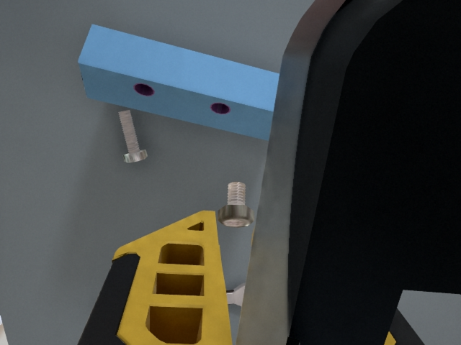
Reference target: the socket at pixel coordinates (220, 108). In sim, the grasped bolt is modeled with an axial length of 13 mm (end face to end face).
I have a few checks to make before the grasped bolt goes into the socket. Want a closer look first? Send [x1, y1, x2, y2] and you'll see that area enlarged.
[160, 60, 330, 230]
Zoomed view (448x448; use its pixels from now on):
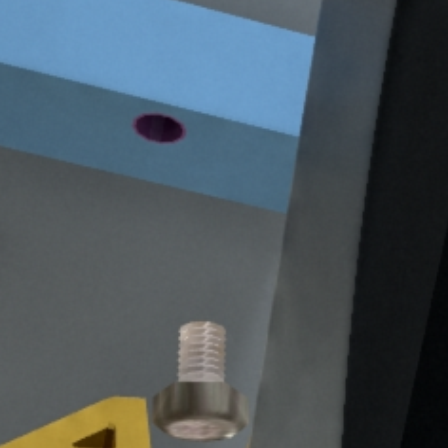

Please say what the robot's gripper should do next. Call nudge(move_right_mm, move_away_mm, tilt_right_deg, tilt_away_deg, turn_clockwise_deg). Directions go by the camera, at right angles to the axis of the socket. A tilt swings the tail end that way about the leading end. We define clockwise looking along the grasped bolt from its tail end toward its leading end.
nudge(-10.1, 1.3, -6, 5, 0)

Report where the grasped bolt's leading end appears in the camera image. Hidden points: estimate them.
x=202, y=331

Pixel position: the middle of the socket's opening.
x=159, y=128

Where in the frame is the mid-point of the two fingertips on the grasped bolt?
x=196, y=422

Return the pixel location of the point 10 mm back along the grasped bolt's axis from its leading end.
x=200, y=405

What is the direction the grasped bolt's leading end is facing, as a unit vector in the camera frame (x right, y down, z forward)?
[0.03, -0.89, 0.46]

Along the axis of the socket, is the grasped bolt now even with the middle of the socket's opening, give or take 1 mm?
no

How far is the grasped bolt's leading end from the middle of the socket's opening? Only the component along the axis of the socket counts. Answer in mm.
29.6 mm

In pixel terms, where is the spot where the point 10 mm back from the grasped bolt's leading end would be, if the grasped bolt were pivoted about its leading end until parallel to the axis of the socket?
x=191, y=406

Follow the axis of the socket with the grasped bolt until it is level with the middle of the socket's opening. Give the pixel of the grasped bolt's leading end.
x=231, y=135
